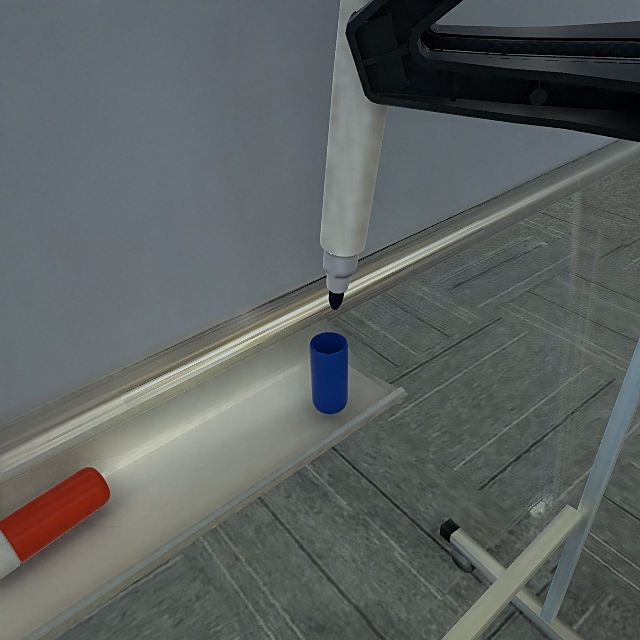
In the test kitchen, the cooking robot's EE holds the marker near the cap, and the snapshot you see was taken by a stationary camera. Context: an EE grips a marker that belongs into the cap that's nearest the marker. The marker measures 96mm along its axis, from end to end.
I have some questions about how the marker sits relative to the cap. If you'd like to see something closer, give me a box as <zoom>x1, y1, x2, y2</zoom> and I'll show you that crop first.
<zoom>220, 190, 450, 420</zoom>
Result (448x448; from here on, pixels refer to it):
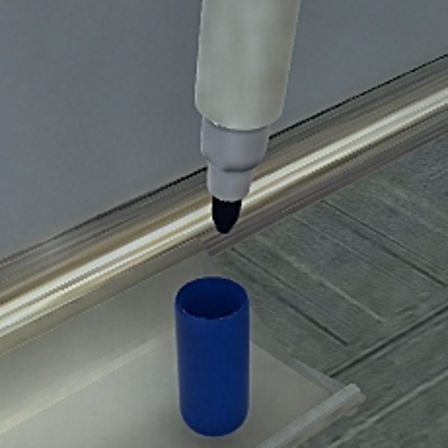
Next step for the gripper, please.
Tilt the marker's tail end 5.2° left and 6.1° farther from the camera, pivoting on its leading end. Shift the marker 1.6 mm left. Then guide it straight in.
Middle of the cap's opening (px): (211, 298)
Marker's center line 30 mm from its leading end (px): (247, 34)
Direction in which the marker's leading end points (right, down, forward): [-0.08, 0.75, 0.66]
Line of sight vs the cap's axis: 52.4°
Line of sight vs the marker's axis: 50.0°
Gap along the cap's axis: 11.9 mm
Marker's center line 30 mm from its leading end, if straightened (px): (223, 21)
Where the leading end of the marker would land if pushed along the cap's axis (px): (223, 302)
